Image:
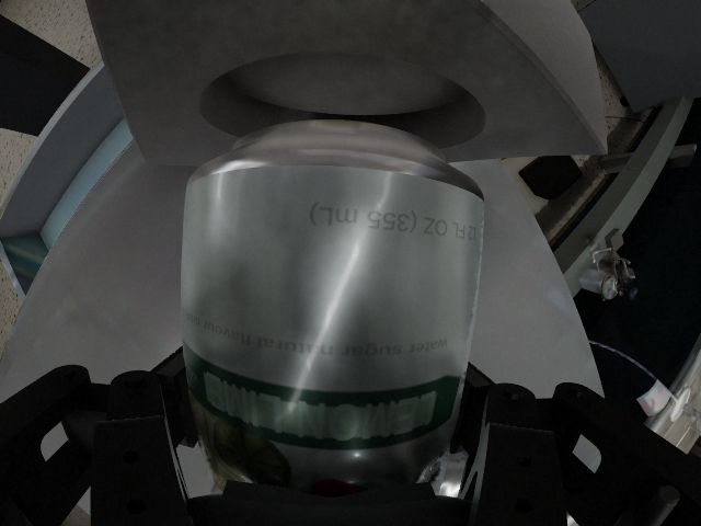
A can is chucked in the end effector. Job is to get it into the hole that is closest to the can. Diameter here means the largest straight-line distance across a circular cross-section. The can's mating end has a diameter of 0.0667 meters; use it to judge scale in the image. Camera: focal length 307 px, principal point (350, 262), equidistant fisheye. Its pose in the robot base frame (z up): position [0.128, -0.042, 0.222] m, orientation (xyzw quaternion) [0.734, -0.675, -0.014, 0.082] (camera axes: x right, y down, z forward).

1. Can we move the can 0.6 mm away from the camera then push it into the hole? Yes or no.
No. Swing the can's tail end 5.0 degrees away from the camera, pivoting on its leading end. Then make that move, and slide it straight in.
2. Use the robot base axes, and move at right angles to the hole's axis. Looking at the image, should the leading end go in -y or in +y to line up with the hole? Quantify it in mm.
-y, 0.2 mm
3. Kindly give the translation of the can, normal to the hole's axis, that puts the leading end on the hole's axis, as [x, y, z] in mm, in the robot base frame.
[0.0, -0.2, -0.6]
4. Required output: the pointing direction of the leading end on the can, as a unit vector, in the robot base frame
[1.00, 0.02, -0.09]
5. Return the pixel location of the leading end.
(338, 157)
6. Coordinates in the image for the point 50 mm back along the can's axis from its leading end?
(326, 365)
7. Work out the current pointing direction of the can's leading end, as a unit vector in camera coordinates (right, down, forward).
[0.06, -1.00, -0.05]
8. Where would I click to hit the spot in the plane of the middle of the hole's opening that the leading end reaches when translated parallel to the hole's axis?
(340, 122)
